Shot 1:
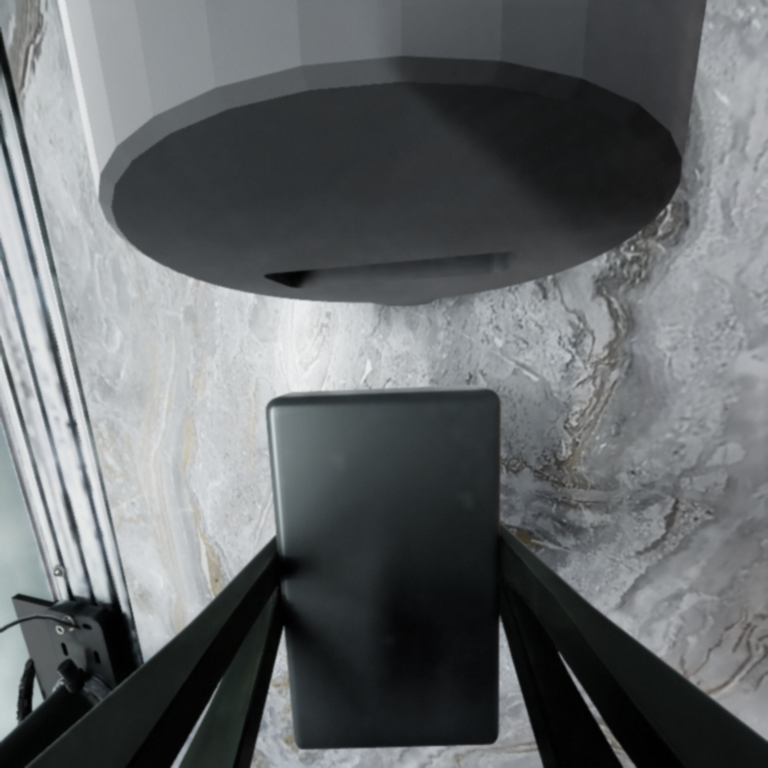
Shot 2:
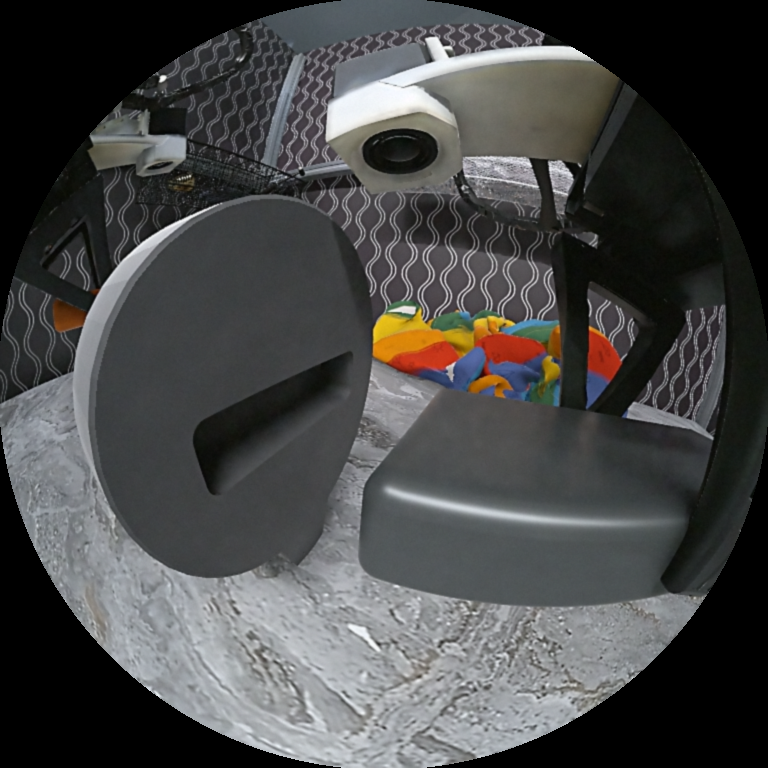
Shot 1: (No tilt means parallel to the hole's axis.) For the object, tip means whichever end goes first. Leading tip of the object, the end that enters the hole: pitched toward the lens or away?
Away
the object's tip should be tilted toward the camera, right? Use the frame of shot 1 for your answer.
yes
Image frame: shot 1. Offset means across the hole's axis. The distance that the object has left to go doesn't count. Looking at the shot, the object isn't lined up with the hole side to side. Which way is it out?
Left
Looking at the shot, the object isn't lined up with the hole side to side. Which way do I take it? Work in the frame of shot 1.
Right
